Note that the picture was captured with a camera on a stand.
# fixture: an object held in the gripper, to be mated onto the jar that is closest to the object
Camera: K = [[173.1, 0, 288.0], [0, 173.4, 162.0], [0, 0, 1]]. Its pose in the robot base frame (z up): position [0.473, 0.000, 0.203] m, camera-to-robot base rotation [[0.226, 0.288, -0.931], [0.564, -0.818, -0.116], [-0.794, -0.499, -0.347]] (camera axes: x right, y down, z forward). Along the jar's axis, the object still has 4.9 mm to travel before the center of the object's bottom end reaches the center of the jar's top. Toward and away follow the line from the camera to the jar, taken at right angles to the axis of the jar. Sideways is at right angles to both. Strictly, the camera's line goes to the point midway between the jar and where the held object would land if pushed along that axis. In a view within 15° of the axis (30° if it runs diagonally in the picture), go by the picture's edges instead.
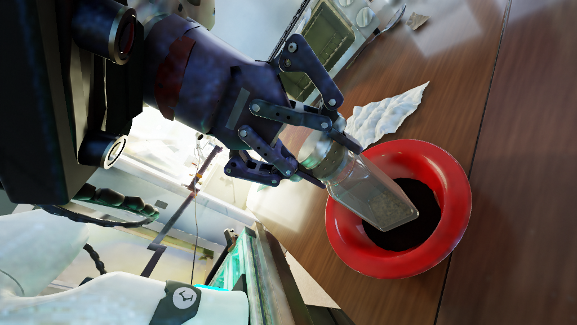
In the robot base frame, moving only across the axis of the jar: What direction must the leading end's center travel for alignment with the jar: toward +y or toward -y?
-y
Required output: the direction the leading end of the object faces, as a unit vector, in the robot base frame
[0.13, 0.05, -0.99]
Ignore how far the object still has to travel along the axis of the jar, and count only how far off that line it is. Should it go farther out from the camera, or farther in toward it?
Farther in toward the camera, 14.7 mm.
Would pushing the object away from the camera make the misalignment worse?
Yes
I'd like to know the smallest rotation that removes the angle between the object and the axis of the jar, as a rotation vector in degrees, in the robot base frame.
[-3, 7, 0]
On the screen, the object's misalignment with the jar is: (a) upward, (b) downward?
(a) upward
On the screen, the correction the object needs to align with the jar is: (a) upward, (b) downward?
(b) downward
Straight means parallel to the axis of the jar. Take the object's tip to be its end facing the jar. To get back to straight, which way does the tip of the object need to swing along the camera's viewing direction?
Away from the camera
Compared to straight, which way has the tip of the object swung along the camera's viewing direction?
Toward the camera
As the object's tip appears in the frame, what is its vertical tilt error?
Tip tilted up
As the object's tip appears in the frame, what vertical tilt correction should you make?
Tip tilted down
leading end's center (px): (318,150)
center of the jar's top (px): (326,159)
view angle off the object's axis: 70.7 deg
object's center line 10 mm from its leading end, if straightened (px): (311,145)
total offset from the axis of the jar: 14.8 mm
